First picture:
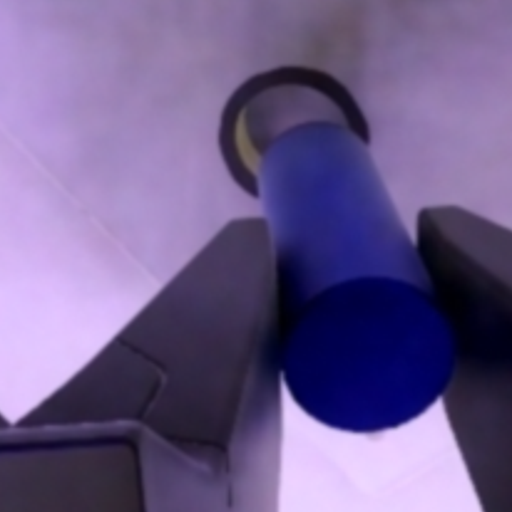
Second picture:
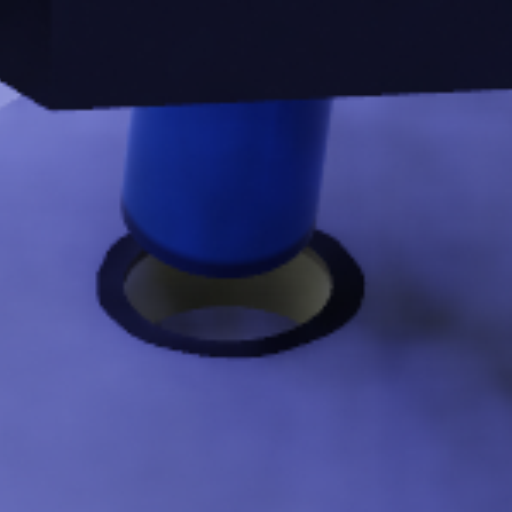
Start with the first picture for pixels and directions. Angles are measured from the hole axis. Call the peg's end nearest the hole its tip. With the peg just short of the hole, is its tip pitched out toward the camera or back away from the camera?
Back away from the camera

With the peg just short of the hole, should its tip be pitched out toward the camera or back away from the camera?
Out toward the camera

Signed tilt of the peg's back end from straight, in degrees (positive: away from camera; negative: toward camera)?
-7.6°

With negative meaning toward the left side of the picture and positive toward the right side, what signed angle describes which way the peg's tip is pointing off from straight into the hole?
-10.5°

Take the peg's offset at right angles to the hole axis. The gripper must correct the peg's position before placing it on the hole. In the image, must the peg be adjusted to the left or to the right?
To the left
